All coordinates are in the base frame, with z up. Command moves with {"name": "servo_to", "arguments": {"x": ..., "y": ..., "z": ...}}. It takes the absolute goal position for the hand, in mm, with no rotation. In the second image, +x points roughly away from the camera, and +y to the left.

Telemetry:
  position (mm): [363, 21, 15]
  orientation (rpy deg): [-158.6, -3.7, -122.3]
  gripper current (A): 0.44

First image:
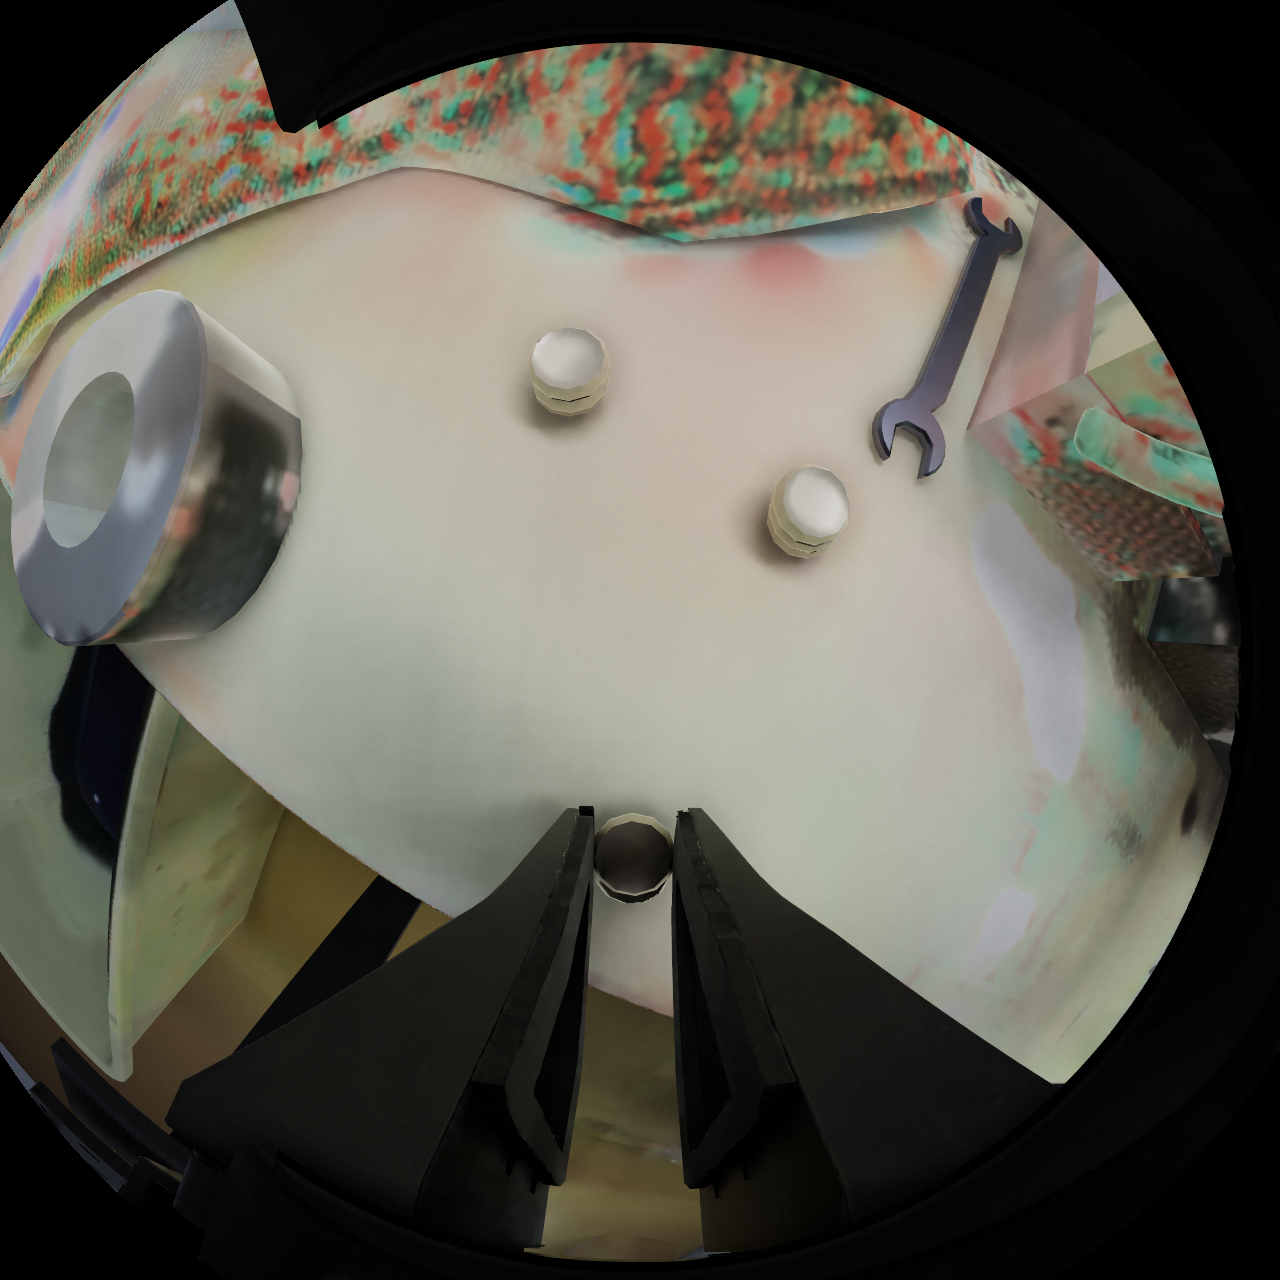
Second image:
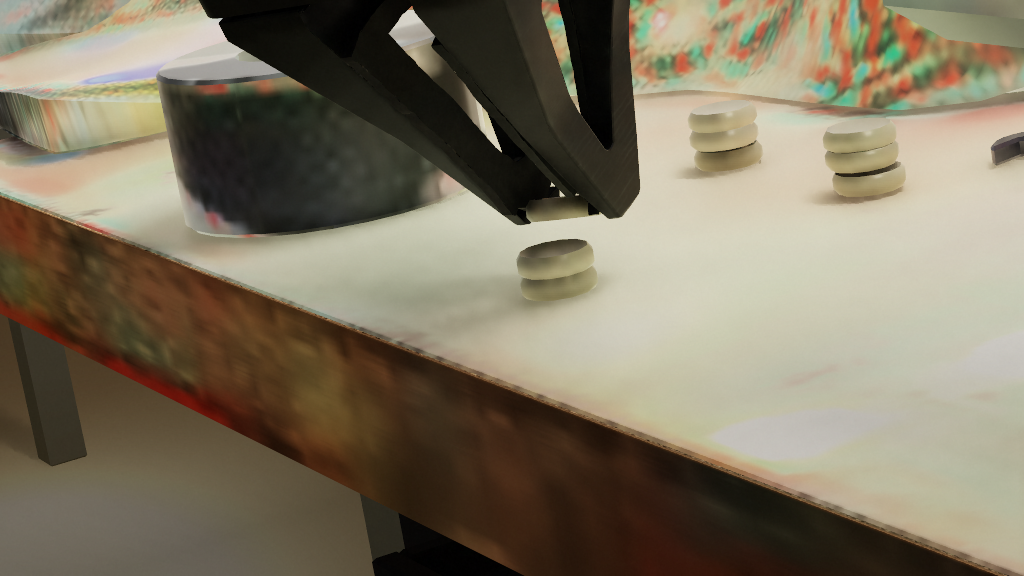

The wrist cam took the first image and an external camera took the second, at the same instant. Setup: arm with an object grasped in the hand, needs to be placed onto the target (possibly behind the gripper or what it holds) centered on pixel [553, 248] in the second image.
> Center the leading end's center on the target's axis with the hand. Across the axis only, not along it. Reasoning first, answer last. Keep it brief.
Now at [363, 21, 15]
Move by [-7, 3, 0]
x: 363 - 7 = 356
y: 21 + 3 = 24
z: 15 + 0 = 15
Answer: {"name": "servo_to", "arguments": {"x": 356, "y": 24, "z": 15}}
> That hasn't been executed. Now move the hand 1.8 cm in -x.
{"name": "servo_to", "arguments": {"x": 345, "y": 21, "z": 15}}
